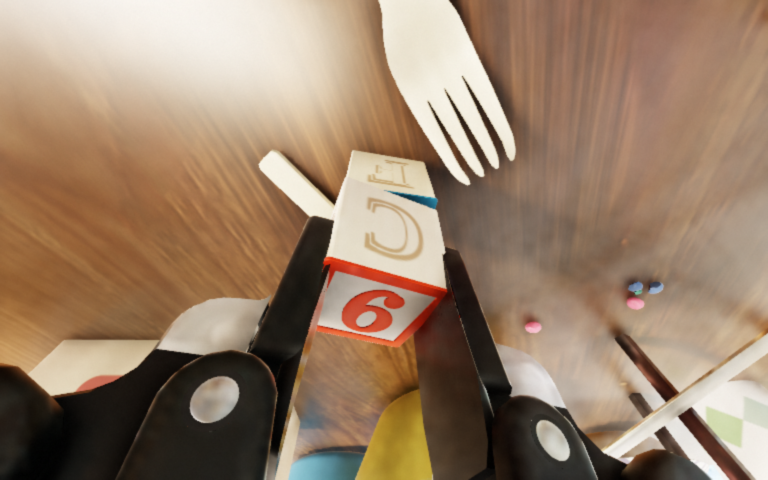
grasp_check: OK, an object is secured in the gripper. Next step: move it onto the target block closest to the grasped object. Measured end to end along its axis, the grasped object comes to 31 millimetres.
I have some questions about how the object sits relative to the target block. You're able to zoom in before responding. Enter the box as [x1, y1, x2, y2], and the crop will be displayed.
[220, 130, 490, 400]
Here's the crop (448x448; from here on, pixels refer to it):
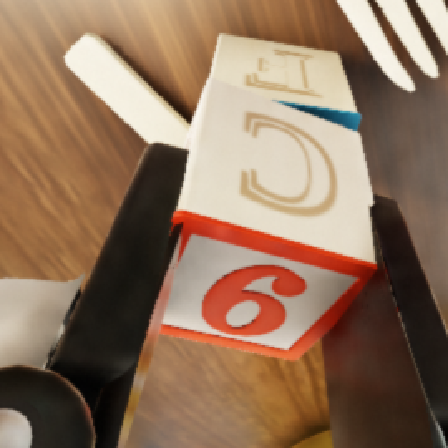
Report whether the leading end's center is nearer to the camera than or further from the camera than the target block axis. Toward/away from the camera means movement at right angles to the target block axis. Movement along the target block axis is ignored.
nearer
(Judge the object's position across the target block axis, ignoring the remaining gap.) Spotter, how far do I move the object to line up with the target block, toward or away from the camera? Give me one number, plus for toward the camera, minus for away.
-2 mm
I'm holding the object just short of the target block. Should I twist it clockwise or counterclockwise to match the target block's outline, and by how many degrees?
Counterclockwise, 13 degrees.
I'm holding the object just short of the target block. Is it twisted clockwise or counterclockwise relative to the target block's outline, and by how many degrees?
Clockwise, 13 degrees.
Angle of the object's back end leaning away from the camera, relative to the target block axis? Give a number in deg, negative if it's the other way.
7
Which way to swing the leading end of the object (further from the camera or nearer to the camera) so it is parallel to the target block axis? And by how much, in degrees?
7° further
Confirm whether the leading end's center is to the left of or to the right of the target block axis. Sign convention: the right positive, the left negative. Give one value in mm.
-3
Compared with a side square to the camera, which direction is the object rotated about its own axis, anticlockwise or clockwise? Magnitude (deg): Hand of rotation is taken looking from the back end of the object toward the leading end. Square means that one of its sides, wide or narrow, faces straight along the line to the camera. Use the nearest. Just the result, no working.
17° clockwise
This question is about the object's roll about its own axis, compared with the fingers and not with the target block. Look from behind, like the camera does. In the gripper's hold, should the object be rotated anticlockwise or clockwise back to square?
It should be rotated anticlockwise by 6 degrees.
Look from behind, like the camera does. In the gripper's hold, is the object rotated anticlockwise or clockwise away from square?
It's rotated clockwise by 6 degrees.
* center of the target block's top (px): [271, 166]
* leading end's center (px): [257, 163]
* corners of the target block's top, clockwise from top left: [203, 90], [362, 115], [326, 227], [193, 210]
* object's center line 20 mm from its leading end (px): [249, 245]
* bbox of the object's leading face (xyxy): [167, 74, 361, 229]
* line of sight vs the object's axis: 41°
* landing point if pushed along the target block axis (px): [257, 156]
